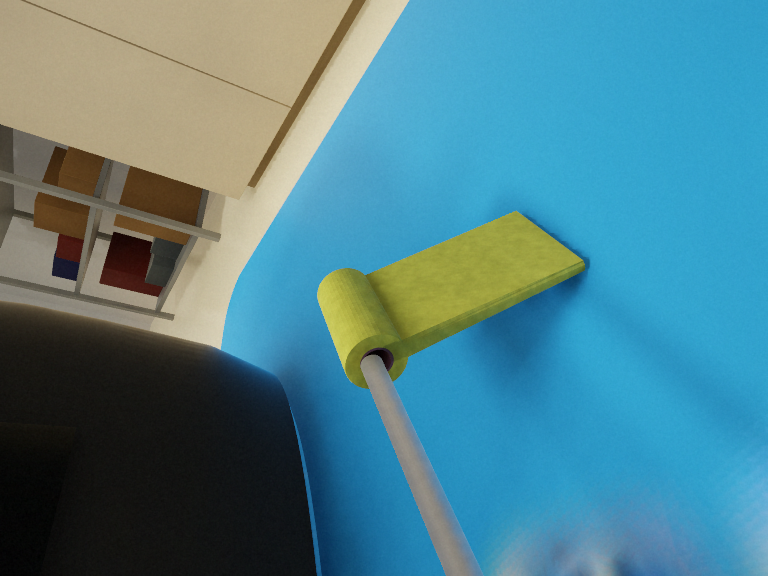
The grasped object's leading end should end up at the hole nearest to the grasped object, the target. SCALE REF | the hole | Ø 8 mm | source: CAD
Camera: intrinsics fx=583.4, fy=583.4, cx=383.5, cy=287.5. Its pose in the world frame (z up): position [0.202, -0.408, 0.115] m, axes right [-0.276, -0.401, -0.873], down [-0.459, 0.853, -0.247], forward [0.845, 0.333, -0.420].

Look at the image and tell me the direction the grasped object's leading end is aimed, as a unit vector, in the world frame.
[1.00, -0.01, 0.00]
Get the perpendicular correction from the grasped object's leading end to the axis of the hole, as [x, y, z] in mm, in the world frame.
[0.0, 0.1, -2.3]
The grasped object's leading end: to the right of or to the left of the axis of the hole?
left
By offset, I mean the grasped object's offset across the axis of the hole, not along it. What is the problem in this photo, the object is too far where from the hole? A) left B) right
A
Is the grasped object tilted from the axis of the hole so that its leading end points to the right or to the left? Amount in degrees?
0°
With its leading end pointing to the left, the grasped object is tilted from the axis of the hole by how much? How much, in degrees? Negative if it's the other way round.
0
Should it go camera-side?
No.
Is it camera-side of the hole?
Yes.
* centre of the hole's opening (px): (377, 362)
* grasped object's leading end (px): (371, 363)
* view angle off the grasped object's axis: 39°
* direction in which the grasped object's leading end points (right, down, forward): [-0.27, -0.47, 0.84]
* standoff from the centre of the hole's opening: 1 mm
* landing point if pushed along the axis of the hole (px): (369, 360)
